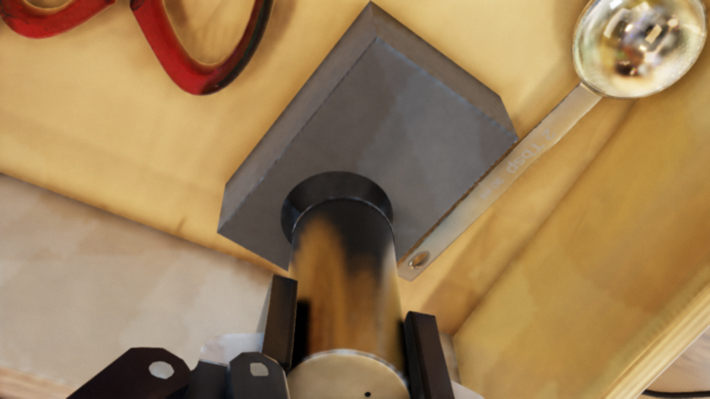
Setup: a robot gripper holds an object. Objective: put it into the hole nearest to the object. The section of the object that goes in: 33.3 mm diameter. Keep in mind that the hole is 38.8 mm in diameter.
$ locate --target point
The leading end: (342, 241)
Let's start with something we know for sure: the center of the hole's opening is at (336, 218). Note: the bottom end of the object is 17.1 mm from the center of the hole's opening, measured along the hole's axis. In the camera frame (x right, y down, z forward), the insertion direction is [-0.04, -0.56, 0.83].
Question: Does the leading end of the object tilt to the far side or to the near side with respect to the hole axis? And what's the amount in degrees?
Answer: 8 degrees to the far side
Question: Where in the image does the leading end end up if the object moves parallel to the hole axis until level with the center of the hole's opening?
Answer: (341, 211)
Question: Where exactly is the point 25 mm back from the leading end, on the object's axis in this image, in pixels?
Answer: (343, 282)
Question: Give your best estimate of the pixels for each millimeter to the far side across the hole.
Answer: 2.4
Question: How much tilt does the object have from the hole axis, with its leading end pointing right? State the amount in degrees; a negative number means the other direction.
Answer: +1
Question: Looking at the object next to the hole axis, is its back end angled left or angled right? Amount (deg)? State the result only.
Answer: 1 degree left
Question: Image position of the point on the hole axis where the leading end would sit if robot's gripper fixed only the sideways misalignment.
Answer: (338, 249)
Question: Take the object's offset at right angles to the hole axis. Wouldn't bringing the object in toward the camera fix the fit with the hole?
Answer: No
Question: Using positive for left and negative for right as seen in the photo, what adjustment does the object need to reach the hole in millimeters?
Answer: +2 mm
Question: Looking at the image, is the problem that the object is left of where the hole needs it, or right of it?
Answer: It's right of it.
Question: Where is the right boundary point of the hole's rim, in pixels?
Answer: (393, 216)
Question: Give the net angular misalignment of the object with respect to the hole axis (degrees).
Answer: 8
